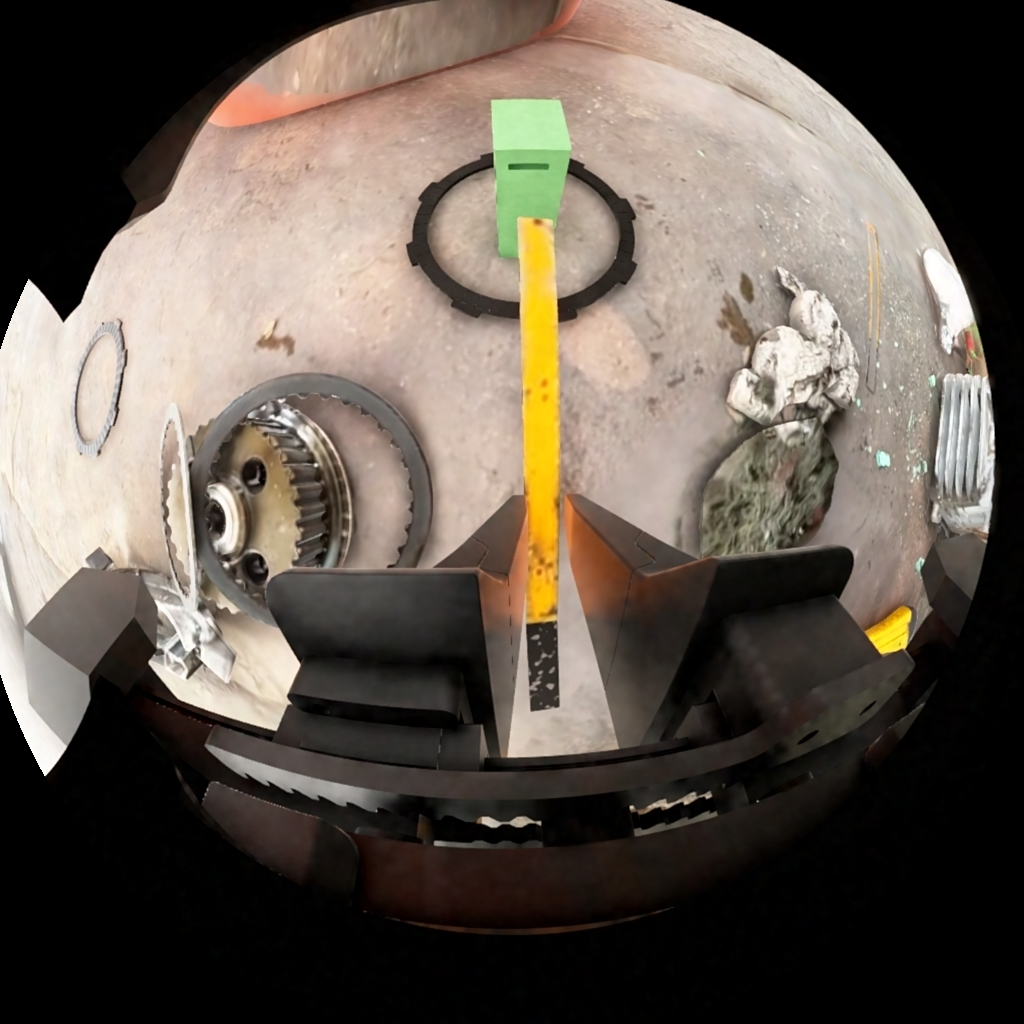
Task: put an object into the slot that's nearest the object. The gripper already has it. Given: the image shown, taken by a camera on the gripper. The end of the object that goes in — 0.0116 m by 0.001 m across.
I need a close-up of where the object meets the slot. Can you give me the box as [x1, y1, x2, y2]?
[410, 80, 630, 300]
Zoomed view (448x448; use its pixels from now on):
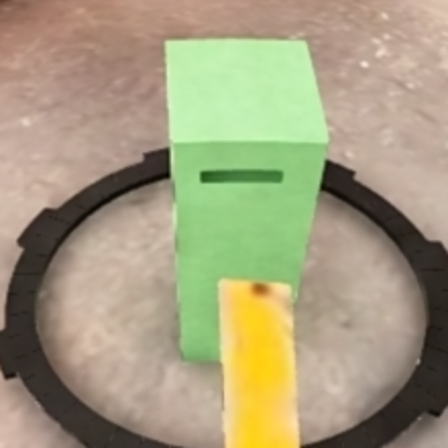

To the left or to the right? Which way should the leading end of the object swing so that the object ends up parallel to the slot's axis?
left

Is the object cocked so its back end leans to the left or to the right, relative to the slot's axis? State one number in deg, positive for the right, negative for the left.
-2

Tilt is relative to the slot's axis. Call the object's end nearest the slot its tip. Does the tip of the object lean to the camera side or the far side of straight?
It leans to the camera side, by 5°.

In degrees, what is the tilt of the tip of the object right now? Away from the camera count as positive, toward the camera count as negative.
-5°

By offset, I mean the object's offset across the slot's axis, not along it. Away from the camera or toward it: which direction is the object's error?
Away from the camera.

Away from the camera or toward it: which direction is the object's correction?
Toward the camera.

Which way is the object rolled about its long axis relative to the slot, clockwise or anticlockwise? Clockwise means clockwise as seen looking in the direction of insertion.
clockwise

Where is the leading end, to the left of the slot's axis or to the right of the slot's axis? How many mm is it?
right, 0.2 mm

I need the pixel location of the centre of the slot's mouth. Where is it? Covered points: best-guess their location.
[241, 176]

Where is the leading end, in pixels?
[255, 282]

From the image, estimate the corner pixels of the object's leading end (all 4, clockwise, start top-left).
[220, 278], [290, 284], [289, 287], [219, 281]

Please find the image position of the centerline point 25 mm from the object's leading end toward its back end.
[261, 414]

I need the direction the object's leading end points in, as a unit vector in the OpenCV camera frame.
[-0.03, -0.97, -0.22]

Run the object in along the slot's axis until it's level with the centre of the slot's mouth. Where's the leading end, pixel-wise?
[243, 184]

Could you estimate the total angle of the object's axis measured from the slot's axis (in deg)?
5°
